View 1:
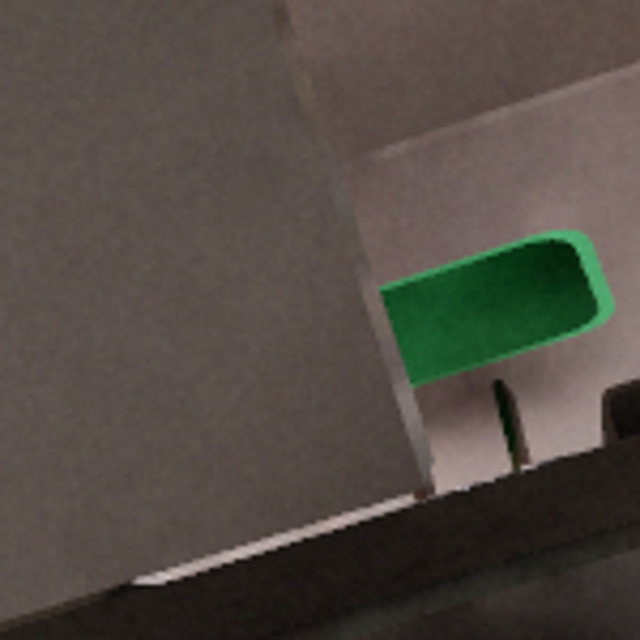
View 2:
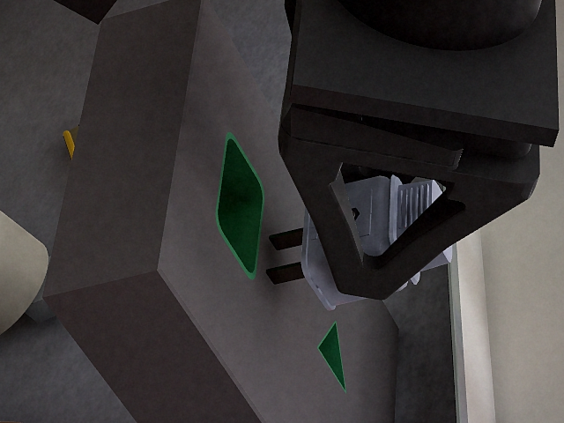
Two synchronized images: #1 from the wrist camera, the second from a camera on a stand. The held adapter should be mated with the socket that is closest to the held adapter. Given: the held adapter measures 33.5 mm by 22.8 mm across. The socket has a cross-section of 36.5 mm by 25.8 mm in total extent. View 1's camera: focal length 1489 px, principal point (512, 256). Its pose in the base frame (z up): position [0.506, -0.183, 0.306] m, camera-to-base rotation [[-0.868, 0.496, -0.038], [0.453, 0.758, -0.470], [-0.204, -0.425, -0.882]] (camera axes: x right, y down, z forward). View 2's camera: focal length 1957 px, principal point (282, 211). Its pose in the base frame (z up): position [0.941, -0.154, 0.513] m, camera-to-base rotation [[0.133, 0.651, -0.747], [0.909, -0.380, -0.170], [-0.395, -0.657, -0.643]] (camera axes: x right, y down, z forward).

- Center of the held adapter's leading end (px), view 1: (455, 403)
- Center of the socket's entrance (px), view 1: (439, 327)
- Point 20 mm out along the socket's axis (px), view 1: (479, 485)
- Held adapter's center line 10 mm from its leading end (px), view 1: (472, 474)
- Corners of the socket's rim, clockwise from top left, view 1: (252, 333), (568, 229), (605, 321), (327, 411)
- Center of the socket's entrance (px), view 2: (240, 205)
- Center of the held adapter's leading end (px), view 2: (271, 260)
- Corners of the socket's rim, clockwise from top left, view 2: (228, 131), (263, 189), (253, 279), (216, 222)
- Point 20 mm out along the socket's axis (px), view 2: (303, 189)
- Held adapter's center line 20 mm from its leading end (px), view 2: (332, 245)
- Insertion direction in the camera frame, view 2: [-0.92, 0.22, 0.34]
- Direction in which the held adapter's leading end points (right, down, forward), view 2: [-0.91, 0.22, 0.35]
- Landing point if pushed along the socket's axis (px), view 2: (268, 260)
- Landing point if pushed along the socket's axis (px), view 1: (454, 398)
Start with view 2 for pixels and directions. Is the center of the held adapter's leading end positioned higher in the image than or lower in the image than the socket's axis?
Lower
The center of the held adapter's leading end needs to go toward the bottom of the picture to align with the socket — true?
No
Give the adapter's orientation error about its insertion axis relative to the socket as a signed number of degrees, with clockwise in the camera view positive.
-3°
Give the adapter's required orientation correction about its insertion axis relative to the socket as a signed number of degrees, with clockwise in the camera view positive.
3°
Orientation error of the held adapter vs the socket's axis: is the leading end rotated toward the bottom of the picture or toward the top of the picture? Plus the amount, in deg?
0 degrees
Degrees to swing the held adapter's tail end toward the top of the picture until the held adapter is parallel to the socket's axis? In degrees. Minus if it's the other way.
0
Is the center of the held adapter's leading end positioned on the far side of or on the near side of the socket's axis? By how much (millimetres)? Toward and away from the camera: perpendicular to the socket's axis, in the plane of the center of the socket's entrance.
12 mm to the far side
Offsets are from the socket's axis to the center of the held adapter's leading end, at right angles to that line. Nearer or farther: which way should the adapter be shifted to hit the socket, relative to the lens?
Nearer
